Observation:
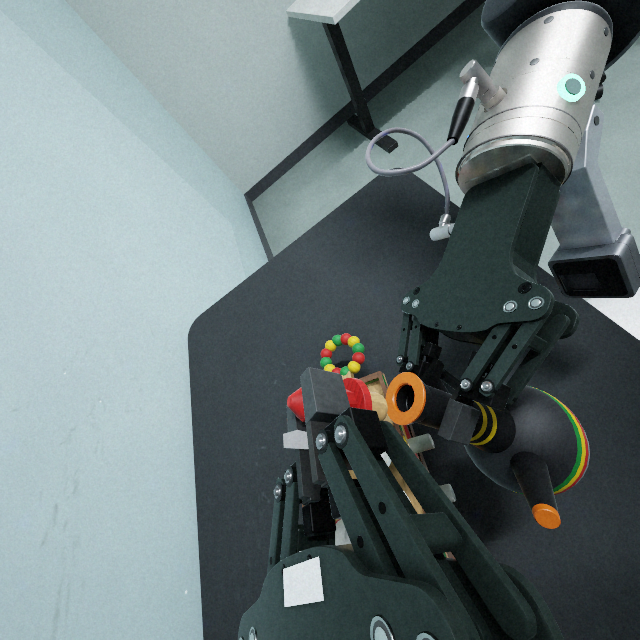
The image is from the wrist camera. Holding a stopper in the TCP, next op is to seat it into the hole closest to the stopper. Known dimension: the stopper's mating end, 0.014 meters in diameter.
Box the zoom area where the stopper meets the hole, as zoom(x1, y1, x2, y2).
zoom(220, 300, 440, 520)
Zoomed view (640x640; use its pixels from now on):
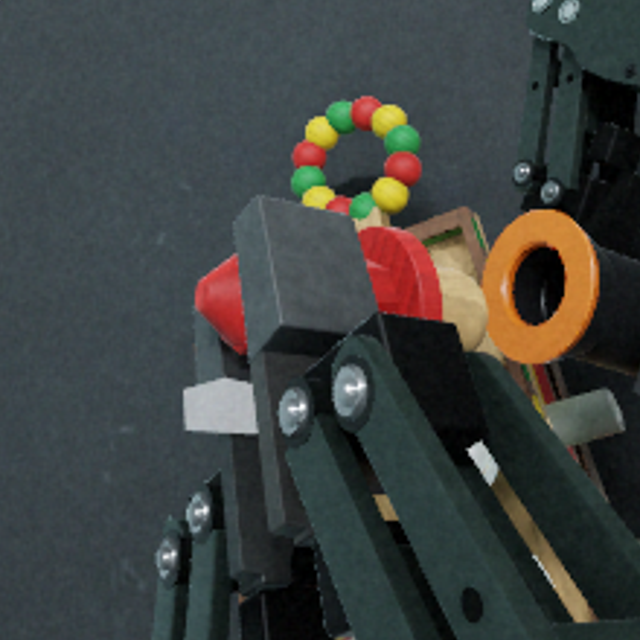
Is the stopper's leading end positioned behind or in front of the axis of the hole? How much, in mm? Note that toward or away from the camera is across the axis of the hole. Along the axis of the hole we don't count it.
in front, 8.9 mm
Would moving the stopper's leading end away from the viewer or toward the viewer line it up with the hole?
away
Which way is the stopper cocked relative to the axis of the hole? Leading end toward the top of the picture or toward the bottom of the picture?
up
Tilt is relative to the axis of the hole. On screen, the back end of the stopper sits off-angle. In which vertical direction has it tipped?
Down
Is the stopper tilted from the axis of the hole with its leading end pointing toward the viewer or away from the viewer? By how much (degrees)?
away, 5°
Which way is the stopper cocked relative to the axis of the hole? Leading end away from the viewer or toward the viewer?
away
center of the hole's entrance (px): (532, 283)
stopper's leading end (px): (460, 314)
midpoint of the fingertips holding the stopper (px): (265, 251)
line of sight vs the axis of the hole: 48°
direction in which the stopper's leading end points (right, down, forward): [0.85, 0.21, 0.48]
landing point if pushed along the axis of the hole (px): (557, 344)
